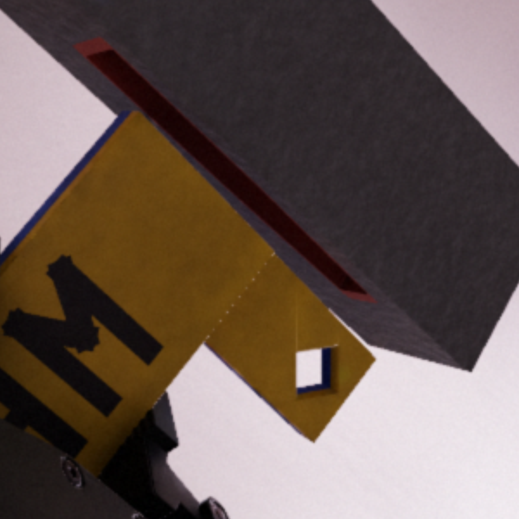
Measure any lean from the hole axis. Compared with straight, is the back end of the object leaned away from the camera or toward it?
Away from the camera

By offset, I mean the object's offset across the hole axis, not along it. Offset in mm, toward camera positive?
3 mm

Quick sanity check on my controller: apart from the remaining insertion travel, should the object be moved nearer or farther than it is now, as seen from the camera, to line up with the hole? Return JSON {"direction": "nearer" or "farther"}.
{"direction": "farther"}

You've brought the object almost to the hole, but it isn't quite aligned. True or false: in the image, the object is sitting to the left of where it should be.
False

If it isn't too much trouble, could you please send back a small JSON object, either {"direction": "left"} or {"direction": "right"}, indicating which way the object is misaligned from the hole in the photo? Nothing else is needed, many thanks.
{"direction": "right"}

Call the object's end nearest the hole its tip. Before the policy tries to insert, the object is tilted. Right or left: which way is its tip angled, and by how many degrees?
Right, 5.9 degrees

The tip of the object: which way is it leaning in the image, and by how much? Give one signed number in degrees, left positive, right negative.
-5.9°

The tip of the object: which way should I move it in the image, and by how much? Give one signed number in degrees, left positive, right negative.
5.9°
